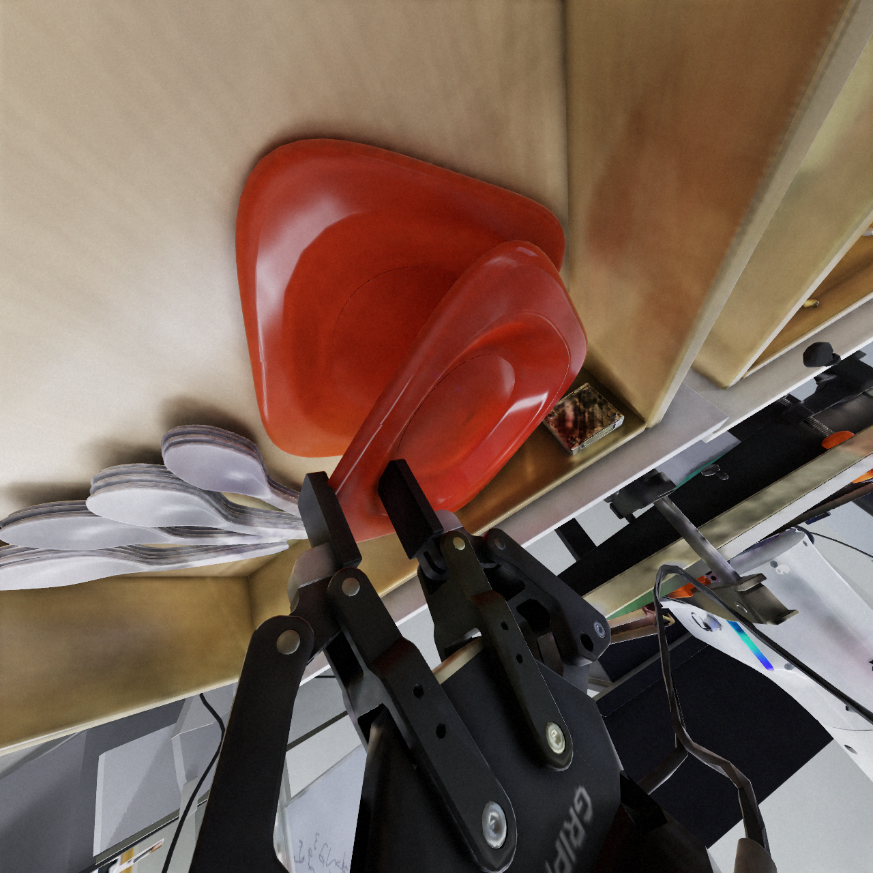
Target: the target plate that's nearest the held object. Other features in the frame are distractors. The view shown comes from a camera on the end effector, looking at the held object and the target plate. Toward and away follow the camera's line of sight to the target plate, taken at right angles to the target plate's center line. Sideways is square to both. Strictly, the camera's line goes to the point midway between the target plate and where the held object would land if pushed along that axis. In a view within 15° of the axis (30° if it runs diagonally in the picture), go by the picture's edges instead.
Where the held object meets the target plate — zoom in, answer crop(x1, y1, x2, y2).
crop(180, 160, 590, 570)
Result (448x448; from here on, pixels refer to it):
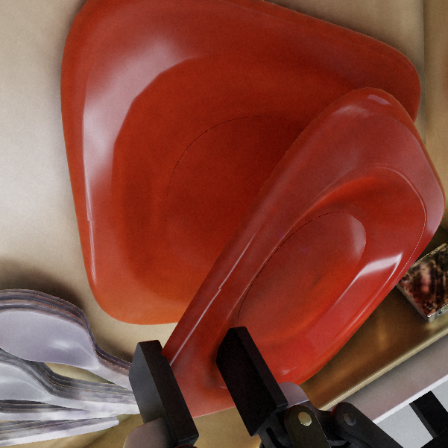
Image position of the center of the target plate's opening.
[258, 216]
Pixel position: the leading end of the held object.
[305, 283]
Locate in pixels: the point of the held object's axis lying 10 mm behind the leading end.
[318, 295]
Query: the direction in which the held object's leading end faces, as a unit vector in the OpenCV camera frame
[-0.61, -0.64, 0.46]
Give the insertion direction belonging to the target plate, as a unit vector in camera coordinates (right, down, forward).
[-0.43, -0.73, 0.53]
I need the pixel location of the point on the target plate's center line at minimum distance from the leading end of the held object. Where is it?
[289, 263]
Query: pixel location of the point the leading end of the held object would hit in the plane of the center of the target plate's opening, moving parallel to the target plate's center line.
[276, 239]
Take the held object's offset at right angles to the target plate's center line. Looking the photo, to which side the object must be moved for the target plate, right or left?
Left
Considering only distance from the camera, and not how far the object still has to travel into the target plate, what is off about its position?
It is too far from the camera
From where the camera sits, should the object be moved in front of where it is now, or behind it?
in front
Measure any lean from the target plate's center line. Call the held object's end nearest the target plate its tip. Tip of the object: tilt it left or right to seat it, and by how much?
Right by 11°
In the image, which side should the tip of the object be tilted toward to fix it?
Right
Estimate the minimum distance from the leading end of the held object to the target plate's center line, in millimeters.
21
